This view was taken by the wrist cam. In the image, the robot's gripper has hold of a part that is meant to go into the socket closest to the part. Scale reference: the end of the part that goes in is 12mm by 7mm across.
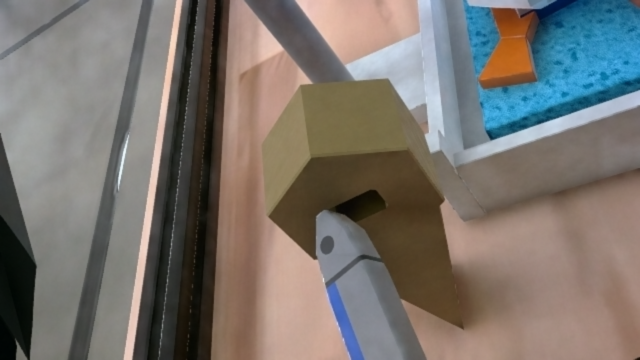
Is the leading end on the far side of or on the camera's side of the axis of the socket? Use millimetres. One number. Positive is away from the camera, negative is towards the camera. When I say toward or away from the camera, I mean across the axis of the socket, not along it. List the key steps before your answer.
Leading end at (329, 214), socket at (356, 209)
Gap along the axis ≈ 3.0 mm
Pushed straight in, it lands at (328, 204)
Its miss has a component of 9.3 px towards the camera
Scale that way ≈ 2.97 px/mm
Offset = 9.3 / 2.97 = 3.1 mm
Final answer: -3.1

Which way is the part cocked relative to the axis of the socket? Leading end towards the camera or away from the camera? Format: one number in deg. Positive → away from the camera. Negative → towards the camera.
-8

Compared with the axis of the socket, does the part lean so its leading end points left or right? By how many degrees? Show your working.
Leading end at (329, 214)
30 mm back along its center line: (379, 339)
If it were straight, that would be at (348, 336)
The difference has a component of 30.5 px right
At about 5.32 px/mm, that's 30.5 / 5.32 = 5.7 mm
Its rear end leans asin(5.7 / 30) = 11° that way, so its leading end points left
Final answer: 11° left

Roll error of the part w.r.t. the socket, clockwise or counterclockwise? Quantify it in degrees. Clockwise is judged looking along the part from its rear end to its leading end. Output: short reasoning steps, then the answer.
Across its leading end, its midline runs from (322, 220) to (336, 208)
Matched to the socket, that would run from (320, 220) to (338, 209)
So it's rolled about 18° counterclockwise
Final answer: 18° counterclockwise

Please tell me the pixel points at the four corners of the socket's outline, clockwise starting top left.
(323, 211), (374, 187), (389, 206), (340, 229)

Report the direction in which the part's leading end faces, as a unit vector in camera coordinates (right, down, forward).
[-0.31, -0.76, 0.57]

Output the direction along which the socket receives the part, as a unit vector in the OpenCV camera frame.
[-0.11, -0.72, 0.69]
